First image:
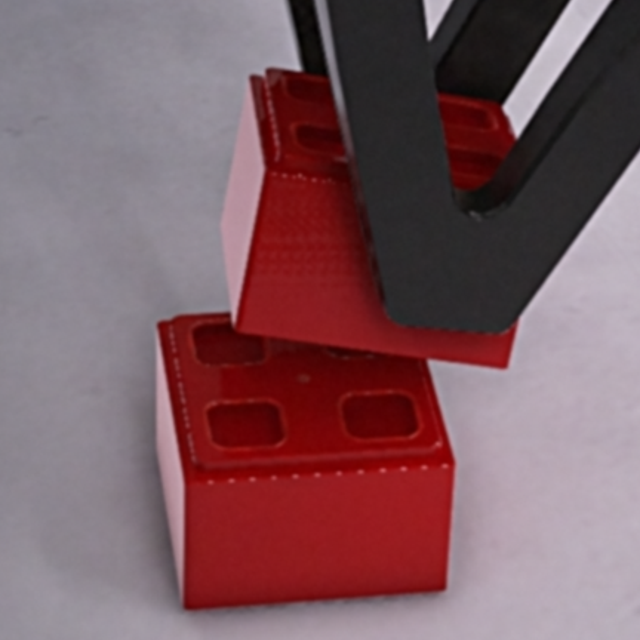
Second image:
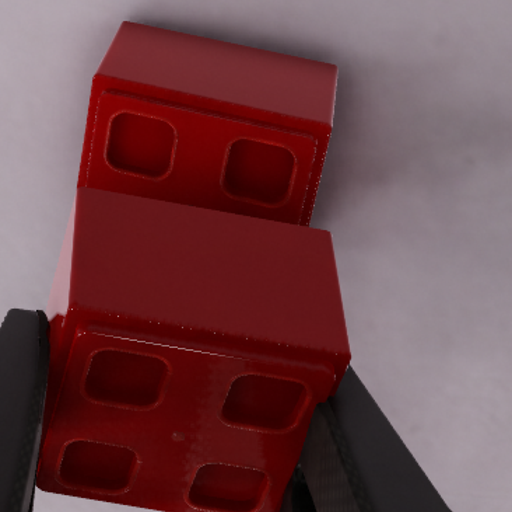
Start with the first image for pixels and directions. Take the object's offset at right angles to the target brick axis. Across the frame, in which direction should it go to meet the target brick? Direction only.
left

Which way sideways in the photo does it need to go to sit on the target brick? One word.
left

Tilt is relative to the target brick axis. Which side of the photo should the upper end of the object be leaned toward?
The left.

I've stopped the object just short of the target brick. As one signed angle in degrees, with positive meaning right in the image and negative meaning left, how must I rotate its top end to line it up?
-9°

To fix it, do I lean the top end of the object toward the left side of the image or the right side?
Left side

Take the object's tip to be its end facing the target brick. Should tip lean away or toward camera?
away

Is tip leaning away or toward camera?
toward

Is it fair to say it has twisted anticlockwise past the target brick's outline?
No

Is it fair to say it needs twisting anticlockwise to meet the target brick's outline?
Yes

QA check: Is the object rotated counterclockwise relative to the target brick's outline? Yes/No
No

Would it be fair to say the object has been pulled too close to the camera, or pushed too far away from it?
pushed

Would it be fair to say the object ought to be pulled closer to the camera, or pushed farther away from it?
pulled

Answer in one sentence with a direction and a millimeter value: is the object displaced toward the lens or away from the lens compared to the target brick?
It is displaced 2 mm away from the lens.
